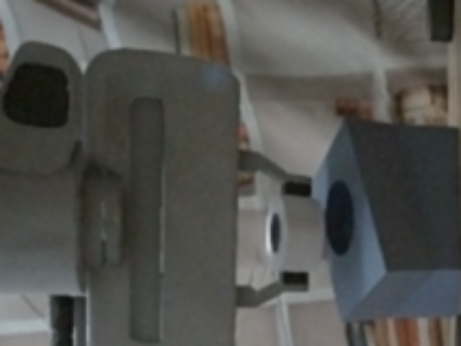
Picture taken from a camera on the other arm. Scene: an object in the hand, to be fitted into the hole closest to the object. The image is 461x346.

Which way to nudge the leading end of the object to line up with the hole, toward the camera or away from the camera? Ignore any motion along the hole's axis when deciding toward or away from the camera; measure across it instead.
toward
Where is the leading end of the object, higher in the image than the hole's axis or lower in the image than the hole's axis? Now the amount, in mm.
lower, 12 mm
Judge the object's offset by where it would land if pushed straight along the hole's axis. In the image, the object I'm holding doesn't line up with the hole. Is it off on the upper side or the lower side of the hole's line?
lower
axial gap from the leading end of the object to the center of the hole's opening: 15 mm
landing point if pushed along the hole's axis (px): (332, 235)
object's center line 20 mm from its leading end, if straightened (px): (282, 234)
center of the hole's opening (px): (338, 218)
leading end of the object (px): (312, 235)
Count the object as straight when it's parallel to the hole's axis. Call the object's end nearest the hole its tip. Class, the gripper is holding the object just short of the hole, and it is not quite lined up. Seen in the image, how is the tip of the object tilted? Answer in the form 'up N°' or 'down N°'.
down 3°
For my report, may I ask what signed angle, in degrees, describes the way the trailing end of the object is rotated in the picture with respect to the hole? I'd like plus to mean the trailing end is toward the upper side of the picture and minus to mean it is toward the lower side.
+3°
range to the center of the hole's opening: 37.9 cm
